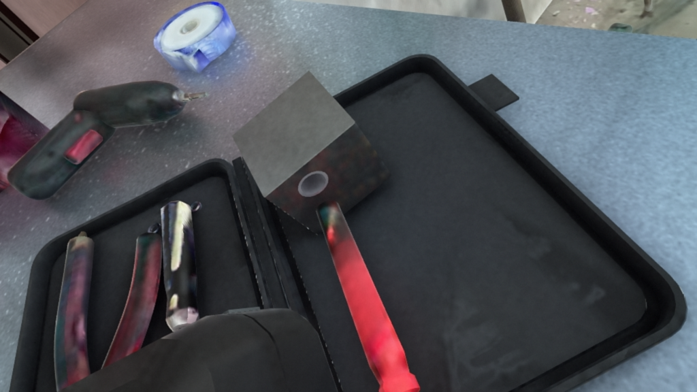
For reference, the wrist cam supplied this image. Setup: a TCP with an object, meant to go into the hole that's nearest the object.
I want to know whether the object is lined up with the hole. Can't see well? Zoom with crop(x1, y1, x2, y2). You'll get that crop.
crop(250, 100, 420, 270)
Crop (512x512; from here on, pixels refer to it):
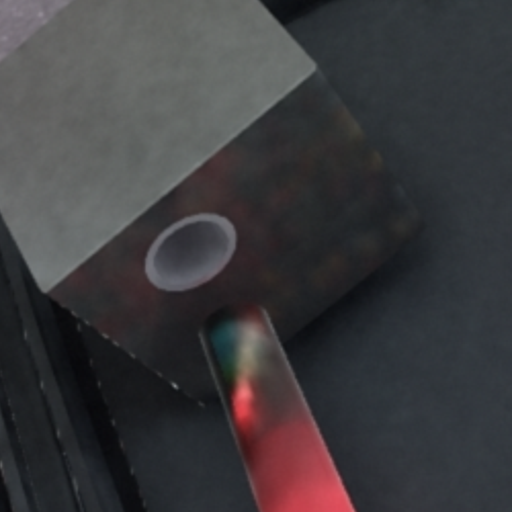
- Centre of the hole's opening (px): [191, 253]
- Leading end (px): [233, 326]
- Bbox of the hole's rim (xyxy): [153, 220, 228, 284]
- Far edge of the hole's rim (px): [206, 275]
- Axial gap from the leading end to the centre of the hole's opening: 13 mm
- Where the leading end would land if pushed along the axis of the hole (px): [202, 278]
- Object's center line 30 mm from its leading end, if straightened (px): [311, 445]
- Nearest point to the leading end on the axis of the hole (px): [223, 301]

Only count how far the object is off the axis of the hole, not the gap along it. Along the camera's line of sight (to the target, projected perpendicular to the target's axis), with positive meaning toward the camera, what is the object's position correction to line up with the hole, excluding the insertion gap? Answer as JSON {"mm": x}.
{"mm": 8}

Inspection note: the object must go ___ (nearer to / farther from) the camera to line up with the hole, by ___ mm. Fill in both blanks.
Nearer to, 8 mm

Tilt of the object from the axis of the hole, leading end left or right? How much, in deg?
Right, 9°
